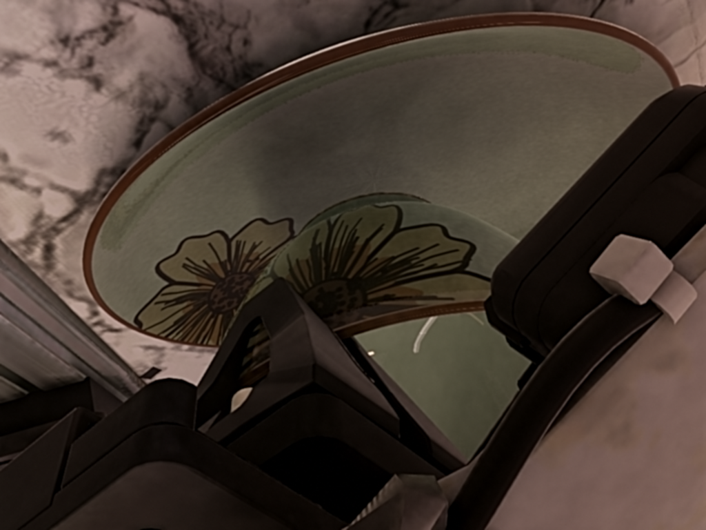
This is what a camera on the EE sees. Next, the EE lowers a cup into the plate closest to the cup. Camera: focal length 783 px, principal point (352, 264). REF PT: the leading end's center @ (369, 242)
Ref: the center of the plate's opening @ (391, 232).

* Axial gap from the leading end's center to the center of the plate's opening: 5.6 mm
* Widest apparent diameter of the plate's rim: 611 px
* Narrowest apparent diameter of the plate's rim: 264 px
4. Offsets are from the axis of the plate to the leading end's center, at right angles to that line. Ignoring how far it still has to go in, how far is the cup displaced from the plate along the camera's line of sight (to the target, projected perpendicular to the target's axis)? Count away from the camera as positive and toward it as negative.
-10.5 mm
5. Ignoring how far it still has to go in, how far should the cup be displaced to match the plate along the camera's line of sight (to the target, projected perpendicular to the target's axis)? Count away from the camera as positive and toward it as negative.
+10.5 mm
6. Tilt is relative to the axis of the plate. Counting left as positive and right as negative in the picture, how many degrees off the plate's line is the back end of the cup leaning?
3°
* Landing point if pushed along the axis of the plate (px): (364, 227)
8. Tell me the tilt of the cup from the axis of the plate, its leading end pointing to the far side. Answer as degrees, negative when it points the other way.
+12
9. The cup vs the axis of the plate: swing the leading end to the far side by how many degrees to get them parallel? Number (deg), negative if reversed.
-12
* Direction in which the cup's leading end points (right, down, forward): [-0.18, -0.80, 0.57]
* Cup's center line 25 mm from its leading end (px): (385, 306)
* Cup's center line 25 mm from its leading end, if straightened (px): (391, 311)
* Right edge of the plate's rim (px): (669, 140)
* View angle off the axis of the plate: 66 degrees
